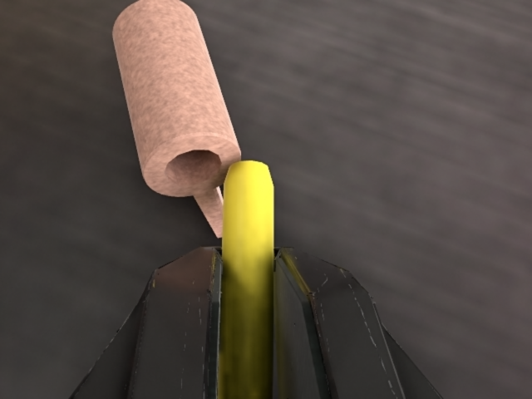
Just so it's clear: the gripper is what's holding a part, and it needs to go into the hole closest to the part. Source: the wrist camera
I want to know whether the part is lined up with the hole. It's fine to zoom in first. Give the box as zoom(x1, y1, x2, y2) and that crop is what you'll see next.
zoom(110, 110, 390, 390)
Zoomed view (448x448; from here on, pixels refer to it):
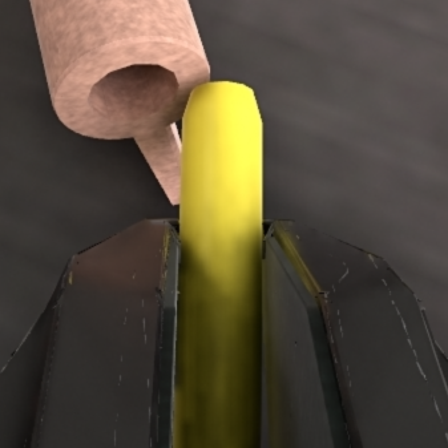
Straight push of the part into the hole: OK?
Not yet. Swing the part's tail end 17° right and 11° to the near side, pivoting on its leading end. Shift the part 8.9 mm left and 2.8 mm to the near side. Then guide it straight in.
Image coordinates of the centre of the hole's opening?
(133, 93)
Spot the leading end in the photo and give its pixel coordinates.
(222, 94)
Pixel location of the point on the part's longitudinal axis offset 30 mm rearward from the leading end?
(218, 384)
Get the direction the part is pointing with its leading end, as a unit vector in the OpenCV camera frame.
[0.00, -0.94, 0.34]
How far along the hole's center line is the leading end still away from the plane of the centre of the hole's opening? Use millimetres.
1.3 mm
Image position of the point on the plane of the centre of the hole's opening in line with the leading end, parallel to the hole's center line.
(219, 84)
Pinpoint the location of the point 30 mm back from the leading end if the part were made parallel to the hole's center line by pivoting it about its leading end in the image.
(309, 356)
